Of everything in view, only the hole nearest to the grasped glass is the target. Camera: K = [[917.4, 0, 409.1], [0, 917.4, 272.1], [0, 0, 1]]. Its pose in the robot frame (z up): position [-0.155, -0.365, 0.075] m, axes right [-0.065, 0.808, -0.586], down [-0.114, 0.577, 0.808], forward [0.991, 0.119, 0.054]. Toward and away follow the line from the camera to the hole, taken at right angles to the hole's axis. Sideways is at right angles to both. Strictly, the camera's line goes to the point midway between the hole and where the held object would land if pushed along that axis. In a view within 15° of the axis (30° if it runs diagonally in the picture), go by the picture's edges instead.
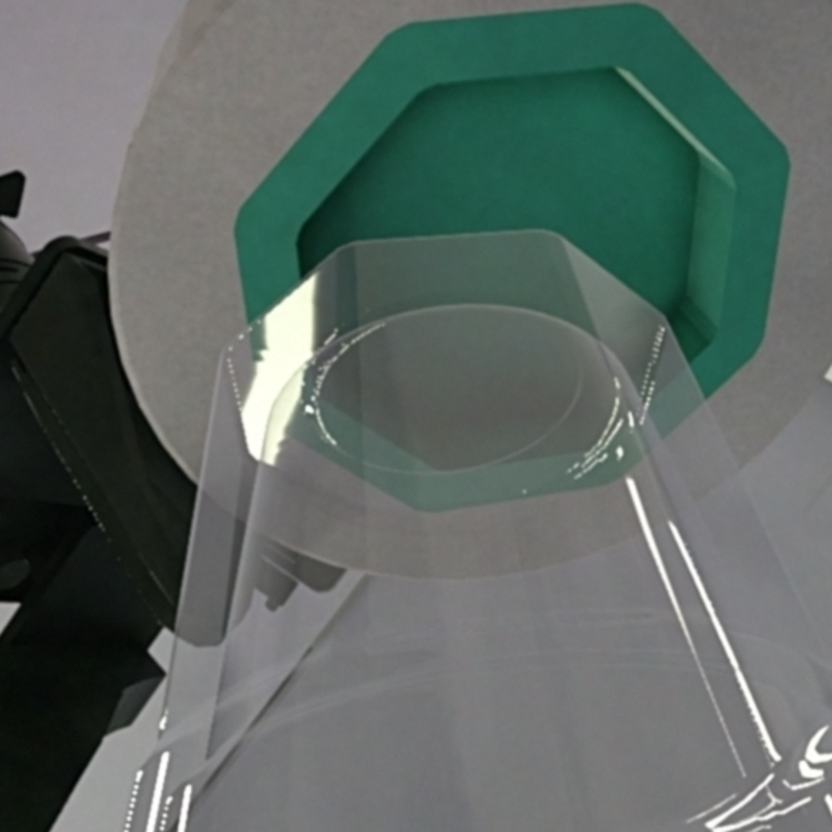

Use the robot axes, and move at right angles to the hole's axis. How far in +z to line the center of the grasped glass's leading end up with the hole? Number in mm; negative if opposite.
-16
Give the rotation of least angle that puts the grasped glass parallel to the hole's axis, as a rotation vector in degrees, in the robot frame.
[-3, -15, 7]
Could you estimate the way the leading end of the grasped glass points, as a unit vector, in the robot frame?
[0.80, -0.38, -0.47]
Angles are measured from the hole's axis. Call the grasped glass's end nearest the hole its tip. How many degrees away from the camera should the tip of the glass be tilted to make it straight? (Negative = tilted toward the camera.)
13°
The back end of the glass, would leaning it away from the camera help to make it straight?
No
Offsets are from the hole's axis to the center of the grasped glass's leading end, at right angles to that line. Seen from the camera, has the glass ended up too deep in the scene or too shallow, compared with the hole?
Too deep
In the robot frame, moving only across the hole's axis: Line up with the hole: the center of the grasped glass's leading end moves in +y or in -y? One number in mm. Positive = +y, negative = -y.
6
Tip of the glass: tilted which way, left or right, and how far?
11° to the right
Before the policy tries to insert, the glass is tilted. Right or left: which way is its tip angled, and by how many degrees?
Right, 11 degrees
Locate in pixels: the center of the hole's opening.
(522, 289)
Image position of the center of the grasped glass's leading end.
(444, 390)
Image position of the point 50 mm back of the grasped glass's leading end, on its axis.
(497, 753)
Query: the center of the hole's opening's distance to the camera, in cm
14.4 cm
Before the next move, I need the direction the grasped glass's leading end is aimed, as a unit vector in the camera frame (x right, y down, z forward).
[-0.09, -0.69, 0.72]
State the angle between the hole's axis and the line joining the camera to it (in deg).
33°
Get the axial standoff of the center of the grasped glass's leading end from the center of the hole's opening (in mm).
12 mm
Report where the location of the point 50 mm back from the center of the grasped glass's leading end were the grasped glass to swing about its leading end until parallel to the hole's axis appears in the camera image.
(548, 675)
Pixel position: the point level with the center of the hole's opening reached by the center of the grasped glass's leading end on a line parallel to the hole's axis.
(429, 348)
